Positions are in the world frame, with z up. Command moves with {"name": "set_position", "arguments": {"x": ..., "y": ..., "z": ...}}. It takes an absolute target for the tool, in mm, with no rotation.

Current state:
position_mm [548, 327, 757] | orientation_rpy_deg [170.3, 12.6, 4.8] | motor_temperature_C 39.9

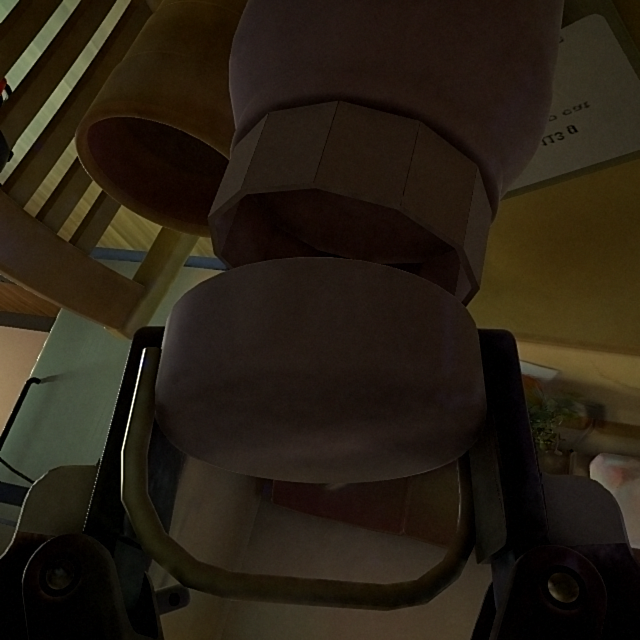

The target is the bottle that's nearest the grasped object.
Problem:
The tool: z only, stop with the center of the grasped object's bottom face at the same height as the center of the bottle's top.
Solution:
{"name": "set_position", "arguments": {"x": 548, "y": 327, "z": 743}}
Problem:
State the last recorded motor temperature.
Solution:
39.9 C
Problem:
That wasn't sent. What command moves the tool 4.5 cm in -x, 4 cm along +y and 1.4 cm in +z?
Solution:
{"name": "set_position", "arguments": {"x": 503, "y": 367, "z": 771}}
